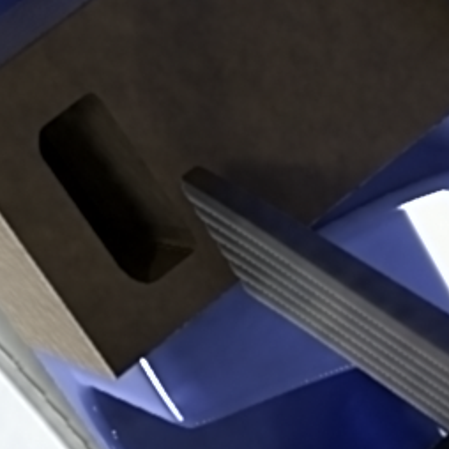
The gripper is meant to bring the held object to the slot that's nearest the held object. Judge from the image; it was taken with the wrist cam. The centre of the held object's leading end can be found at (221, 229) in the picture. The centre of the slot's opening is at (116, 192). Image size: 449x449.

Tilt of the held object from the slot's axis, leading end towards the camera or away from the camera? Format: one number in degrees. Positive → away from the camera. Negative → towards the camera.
1

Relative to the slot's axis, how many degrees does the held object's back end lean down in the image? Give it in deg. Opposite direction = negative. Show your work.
Leading end at (221, 229)
50 mm back along its center line: (418, 354)
If it were straight, that would be at (446, 265)
The difference has a component of 93.0 px down in the image
At about 12.71 px/mm, that's 93.0 / 12.71 = 7.3 mm
Its back end leans asin(7.3 / 50) = 8° that way, so its leading end points up in the image
So: 8

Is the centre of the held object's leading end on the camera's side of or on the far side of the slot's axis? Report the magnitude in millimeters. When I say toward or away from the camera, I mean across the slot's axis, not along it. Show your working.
Leading end at (221, 229), slot at (116, 192)
Gap along the axis ≈ 9.9 mm
Pushed straight in, it lands at (188, 224)
Its miss has a component of 76.0 px away from the camera
Scale that way ≈ 8.94 px/mm
Offset = 76.0 / 8.94 = 8.5 mm
So: Far side, 8.5 mm
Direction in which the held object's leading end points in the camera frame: [-0.24, -0.18, 0.96]
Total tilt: 8 deg
